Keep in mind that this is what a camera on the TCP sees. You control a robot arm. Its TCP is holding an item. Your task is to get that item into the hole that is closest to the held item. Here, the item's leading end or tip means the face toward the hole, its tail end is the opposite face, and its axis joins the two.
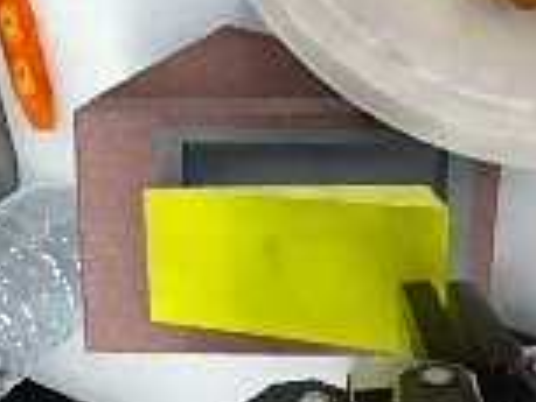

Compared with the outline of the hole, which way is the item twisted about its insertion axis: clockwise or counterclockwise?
It's twisted counterclockwise.
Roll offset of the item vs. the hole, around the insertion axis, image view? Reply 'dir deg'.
ccw 2
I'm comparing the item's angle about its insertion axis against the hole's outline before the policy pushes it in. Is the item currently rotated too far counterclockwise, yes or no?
Yes.
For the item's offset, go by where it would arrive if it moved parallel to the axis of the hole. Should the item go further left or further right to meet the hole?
right
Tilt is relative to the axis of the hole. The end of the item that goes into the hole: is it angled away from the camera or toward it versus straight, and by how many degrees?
Away from the camera, 4°
